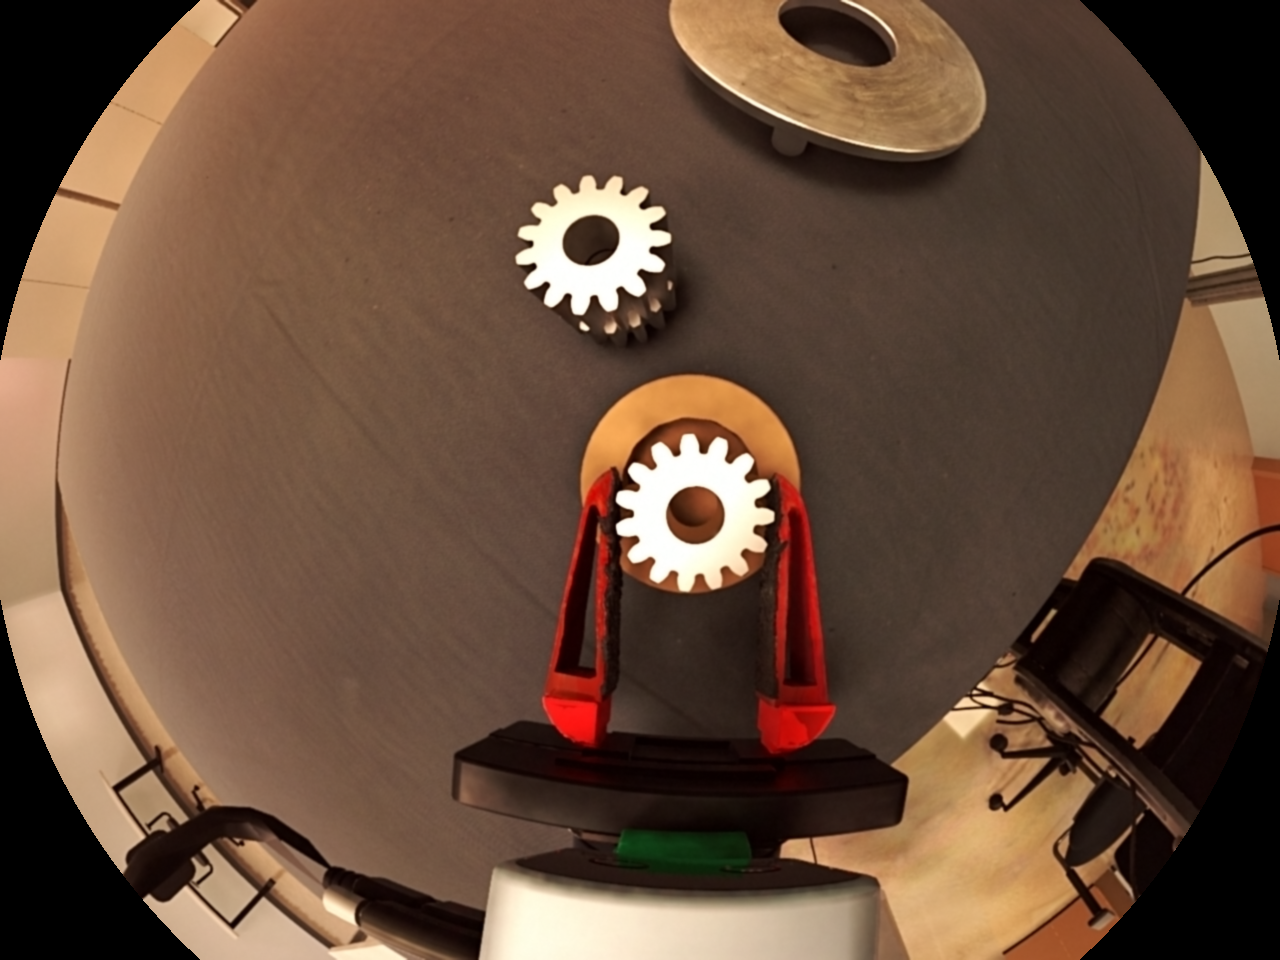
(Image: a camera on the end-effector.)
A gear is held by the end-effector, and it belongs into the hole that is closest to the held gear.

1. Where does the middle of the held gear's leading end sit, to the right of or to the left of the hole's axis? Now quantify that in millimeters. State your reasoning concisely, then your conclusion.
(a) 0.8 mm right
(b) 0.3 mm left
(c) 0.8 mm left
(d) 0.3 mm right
Leading end at (693, 503), hole at (690, 487)
Gap along the axis ≈ 2.8 mm
Pushed straight in, it lands at (693, 501)
Its miss has a component of 2.4 px right
Scale that way ≈ 3.12 px/mm
Offset = 2.4 / 3.12 = 0.8 mm
So: a

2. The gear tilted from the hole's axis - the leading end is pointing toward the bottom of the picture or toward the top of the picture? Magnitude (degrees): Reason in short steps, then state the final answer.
Leading end at (693, 503)
20 mm back along its center line: (694, 512)
If it were straight, that would be at (694, 515)
The difference has a component of 2.8 px toward the top of the picture
At about 3.63 px/mm, that's 2.8 / 3.63 = 0.8 mm
Its tail end leans asin(0.8 / 20) = 2° that way, so its leading end points toward the bottom of the picture
So: down, 2 degrees

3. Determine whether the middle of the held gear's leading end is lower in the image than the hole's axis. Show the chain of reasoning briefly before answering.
Leading end at (693, 503), hole at (690, 487)
Gap along the axis ≈ 2.8 mm
Pushed straight in, it lands at (693, 501)
Its miss has a component of 14.0 px toward the bottom of the picture
Scale that way ≈ 3.09 px/mm
Offset = 14.0 / 3.09 = 4.5 mm
So: yes

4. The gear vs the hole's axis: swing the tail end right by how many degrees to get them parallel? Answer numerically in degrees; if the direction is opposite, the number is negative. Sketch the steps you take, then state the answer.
Leading end at (693, 503)
20 mm back along its center line: (694, 512)
If it were straight, that would be at (694, 515)
The difference has a component of 0.3 px right
At about 3.69 px/mm, that's 0.3 / 3.69 = 0.1 mm
Its tail end leans asin(0.1 / 20) = 0° that way
So: 0
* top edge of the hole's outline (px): (691, 417)
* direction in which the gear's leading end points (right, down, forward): [0.10, -0.08, 0.99]
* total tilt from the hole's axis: 2 degrees
